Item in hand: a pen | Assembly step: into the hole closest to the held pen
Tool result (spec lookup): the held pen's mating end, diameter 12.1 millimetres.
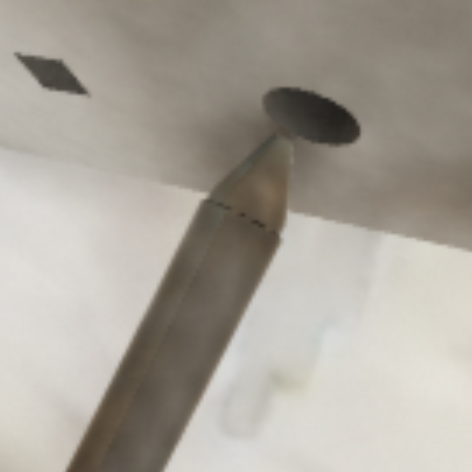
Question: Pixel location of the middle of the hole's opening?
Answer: (310, 117)
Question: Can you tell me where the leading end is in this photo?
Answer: (284, 136)
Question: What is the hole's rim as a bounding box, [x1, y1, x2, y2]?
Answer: [262, 87, 360, 145]
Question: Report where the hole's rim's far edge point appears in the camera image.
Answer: (301, 138)
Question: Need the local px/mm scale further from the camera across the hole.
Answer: 3.5
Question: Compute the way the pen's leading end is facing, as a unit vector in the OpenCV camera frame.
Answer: [0.45, -0.89, -0.07]
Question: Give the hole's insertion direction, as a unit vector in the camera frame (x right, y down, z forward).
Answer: [0.39, -0.90, 0.18]
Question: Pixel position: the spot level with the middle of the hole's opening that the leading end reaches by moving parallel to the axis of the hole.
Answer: (288, 126)
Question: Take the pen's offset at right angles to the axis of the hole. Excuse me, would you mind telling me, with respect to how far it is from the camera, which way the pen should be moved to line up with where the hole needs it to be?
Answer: Nearer the camera
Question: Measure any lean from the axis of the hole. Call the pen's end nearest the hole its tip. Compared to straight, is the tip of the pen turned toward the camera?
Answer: Yes
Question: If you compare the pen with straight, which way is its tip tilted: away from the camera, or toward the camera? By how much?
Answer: Toward the camera, 14 degrees
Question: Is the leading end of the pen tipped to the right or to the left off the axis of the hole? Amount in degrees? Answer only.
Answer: right, 4°
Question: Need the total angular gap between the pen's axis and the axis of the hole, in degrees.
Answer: 14°
